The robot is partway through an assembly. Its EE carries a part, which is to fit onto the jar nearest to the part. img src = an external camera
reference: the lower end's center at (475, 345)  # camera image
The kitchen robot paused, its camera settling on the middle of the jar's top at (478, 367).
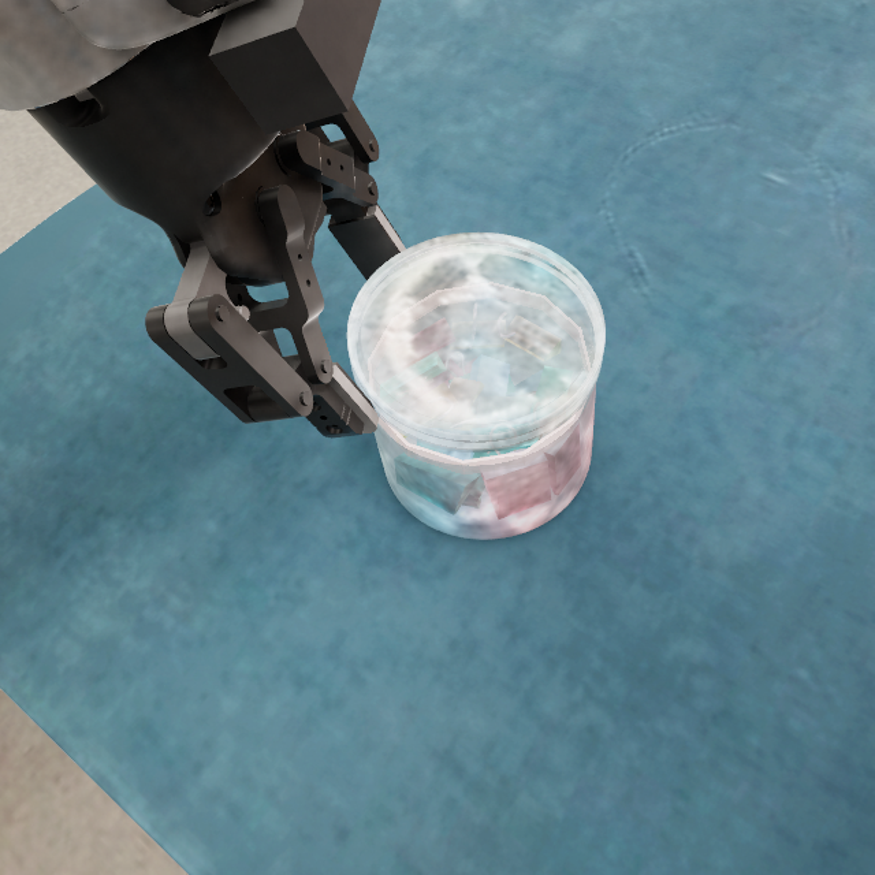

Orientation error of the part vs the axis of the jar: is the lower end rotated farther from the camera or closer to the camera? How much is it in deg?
1° farther
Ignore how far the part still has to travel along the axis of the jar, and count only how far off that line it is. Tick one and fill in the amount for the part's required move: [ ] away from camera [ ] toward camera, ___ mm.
Toward camera, 1.5 mm
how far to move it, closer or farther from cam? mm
closer, 1.5 mm
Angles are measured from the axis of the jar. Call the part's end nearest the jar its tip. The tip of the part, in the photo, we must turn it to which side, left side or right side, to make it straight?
right
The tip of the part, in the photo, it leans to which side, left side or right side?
left
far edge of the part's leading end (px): (466, 252)
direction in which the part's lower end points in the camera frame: [0.04, 0.53, 0.85]
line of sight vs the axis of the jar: 38°
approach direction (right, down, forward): [0.10, 0.55, 0.83]
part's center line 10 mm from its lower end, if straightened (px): (474, 329)
